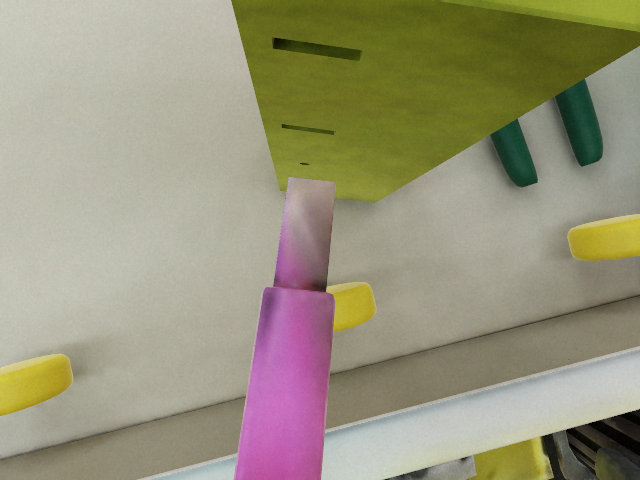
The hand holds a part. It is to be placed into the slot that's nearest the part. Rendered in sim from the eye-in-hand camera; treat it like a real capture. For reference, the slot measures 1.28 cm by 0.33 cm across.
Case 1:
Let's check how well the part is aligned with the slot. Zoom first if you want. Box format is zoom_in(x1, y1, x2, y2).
zoom_in(140, 30, 460, 350)
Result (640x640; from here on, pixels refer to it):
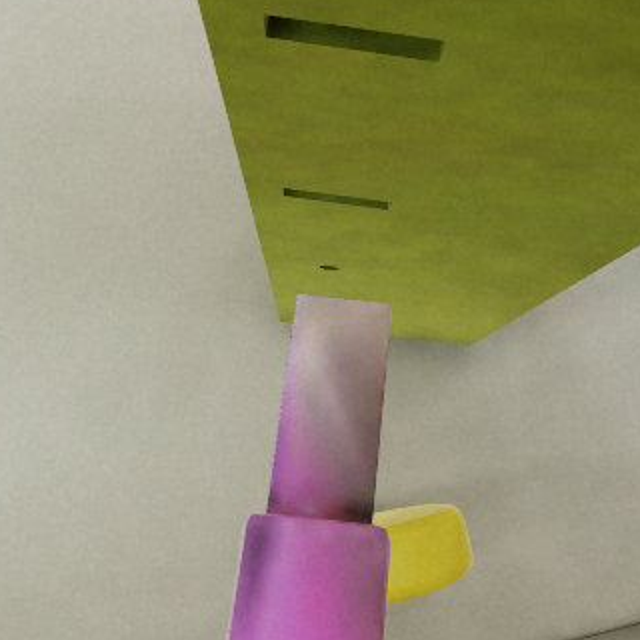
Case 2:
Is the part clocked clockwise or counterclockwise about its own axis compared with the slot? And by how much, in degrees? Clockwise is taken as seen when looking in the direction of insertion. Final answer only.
Counterclockwise, 2°
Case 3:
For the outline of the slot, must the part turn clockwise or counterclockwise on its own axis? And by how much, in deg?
Clockwise, 2°
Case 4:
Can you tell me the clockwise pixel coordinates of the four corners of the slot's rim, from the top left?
[282, 187], [391, 202], [388, 210], [283, 195]
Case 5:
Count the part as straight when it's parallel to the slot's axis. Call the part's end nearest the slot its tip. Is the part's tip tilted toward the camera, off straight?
No.
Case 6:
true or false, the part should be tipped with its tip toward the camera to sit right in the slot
true
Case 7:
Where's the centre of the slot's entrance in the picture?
[336, 199]
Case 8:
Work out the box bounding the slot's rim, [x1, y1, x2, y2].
[282, 187, 391, 210]
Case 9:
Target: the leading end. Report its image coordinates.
[344, 301]
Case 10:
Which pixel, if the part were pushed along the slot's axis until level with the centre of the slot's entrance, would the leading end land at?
[357, 194]
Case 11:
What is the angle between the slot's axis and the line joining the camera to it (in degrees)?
74°
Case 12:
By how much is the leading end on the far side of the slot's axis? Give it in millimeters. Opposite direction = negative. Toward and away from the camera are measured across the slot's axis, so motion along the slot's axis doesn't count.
-2.9
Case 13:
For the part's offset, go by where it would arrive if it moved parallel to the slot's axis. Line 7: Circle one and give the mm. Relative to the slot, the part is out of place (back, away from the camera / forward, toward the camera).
Forward, toward the camera, 2.9 mm
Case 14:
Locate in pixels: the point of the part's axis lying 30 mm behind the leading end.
[314, 556]
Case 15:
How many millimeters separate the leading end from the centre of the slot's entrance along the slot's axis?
12.5 mm
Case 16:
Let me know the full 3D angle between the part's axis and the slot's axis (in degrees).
21°
